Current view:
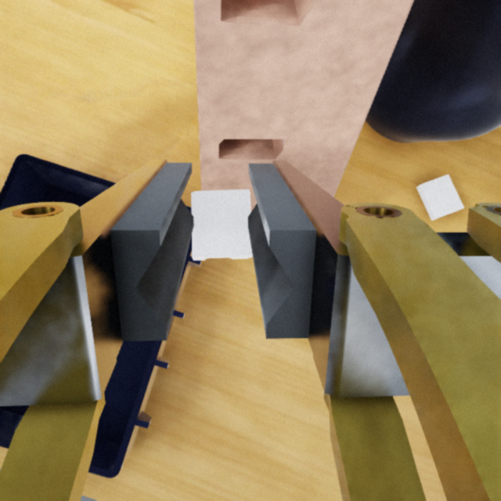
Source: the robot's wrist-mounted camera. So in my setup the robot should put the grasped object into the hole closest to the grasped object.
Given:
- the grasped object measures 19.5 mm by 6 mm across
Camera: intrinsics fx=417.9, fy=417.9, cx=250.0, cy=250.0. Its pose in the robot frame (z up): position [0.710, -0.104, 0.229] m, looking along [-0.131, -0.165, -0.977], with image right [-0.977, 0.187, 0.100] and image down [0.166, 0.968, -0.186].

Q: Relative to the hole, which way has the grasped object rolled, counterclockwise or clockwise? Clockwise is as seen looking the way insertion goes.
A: Counterclockwise
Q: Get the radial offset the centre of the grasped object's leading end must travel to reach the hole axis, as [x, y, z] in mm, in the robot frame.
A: [-12.0, 3.0, -3.7]
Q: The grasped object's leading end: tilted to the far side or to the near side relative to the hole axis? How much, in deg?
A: Near side, 17°
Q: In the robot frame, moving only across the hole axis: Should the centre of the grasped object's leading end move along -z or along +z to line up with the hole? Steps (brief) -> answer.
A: Move right ≈ 11.9 mm, along [-0.99, 0.11, 0.10]
Move to the far side ≈ 5.2 mm, along [-0.05, 0.34, -0.94]
z: 11.9 × 0.1 + 5.2 × -0.94 = -3.7 mm
=> -z
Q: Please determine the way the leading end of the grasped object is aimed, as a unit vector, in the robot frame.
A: [-0.15, -0.99, -0.03]
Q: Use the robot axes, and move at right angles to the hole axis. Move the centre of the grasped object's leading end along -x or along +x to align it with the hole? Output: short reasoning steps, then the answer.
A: Move right ≈ 11.9 mm, along [-0.99, 0.11, 0.10]
Move to the far side ≈ 5.2 mm, along [-0.05, 0.34, -0.94]
x: 11.9 × -0.99 + 5.2 × -0.05 = -12.0 mm
=> -x
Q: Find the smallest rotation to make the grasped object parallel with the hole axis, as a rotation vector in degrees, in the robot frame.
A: [17, -3, 0]
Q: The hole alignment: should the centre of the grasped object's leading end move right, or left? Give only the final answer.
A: Right
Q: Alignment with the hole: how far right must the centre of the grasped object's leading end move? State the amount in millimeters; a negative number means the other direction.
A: 11.9
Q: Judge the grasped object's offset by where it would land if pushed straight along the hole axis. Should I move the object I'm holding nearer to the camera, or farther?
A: I should move it farther.
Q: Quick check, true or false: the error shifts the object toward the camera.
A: True
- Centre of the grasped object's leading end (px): (221,193)
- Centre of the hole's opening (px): (251,149)
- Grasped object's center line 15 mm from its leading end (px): (222,236)
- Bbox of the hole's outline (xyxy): [218, 139, 283, 159]
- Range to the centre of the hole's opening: 16.0 cm
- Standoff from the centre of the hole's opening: 23.3 mm
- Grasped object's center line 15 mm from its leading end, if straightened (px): (222,231)
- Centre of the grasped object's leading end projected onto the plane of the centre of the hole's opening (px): (218,141)
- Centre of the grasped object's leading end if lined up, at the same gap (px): (256,200)
